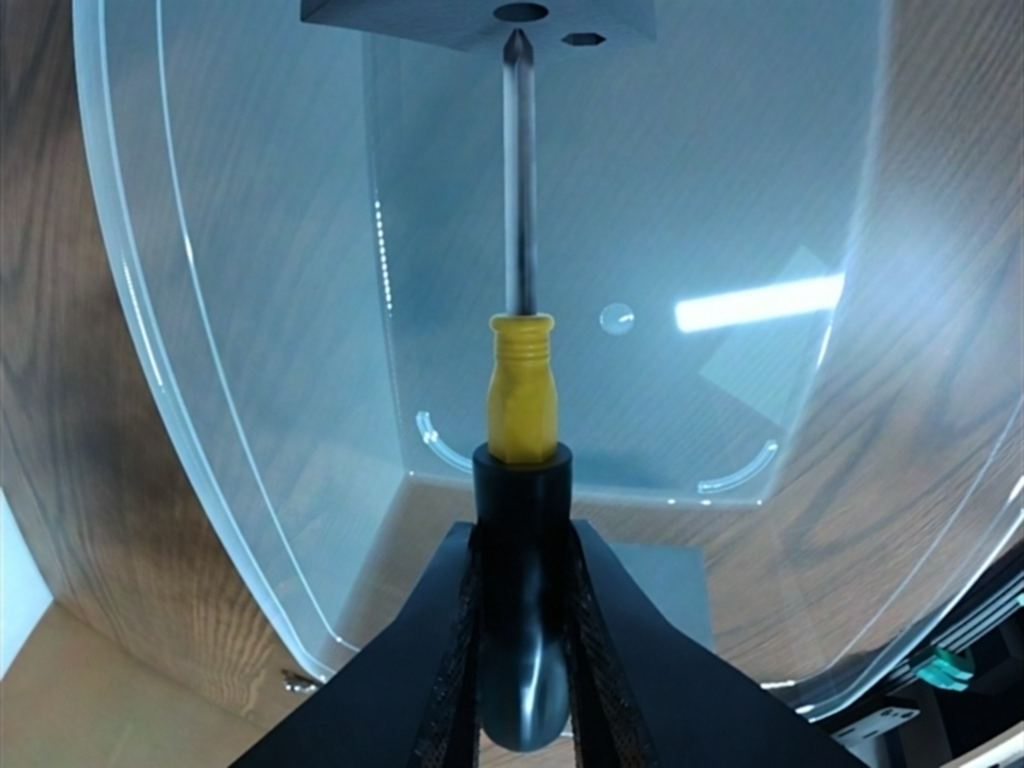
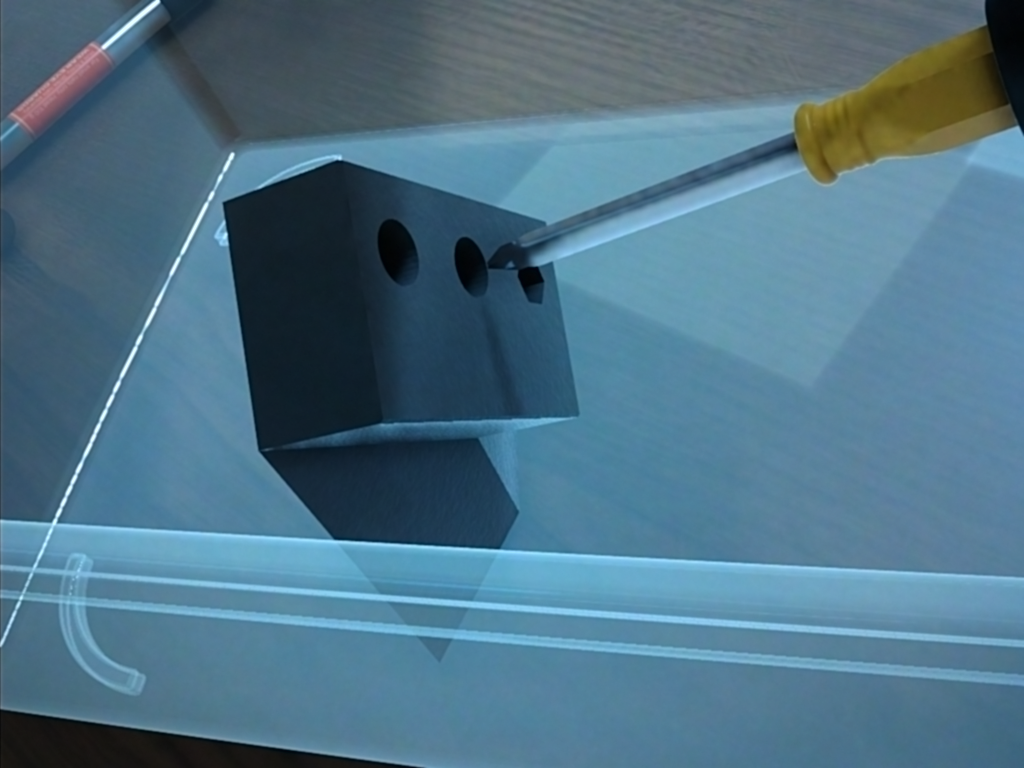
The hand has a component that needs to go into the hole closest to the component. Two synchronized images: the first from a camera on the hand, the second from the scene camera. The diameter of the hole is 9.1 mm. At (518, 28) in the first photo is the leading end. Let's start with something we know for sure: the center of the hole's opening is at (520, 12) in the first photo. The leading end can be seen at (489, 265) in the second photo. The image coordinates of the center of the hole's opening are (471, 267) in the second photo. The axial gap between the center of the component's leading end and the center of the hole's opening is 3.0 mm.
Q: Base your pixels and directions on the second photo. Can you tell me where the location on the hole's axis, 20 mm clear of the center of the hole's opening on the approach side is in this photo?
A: (594, 231)
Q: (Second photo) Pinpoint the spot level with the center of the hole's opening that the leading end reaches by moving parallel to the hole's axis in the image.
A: (471, 270)
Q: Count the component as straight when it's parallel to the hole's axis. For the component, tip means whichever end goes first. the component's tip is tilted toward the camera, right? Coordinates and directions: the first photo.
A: no
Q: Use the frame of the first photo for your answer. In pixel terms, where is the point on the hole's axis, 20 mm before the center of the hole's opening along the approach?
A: (524, 123)
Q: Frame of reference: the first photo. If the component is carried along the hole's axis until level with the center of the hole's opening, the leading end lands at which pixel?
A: (517, 13)
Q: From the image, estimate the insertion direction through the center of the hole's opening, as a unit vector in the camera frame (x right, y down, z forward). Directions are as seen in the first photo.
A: [-0.03, -0.95, -0.32]
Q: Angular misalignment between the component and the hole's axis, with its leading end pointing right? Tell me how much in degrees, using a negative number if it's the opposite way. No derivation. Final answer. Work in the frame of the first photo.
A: +1
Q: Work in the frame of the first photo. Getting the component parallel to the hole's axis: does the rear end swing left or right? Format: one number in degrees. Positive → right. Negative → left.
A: +1
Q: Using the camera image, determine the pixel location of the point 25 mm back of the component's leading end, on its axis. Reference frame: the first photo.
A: (520, 169)
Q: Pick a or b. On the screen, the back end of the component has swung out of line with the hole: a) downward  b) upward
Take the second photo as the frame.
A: b
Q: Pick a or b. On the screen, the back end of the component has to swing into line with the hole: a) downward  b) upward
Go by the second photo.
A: a
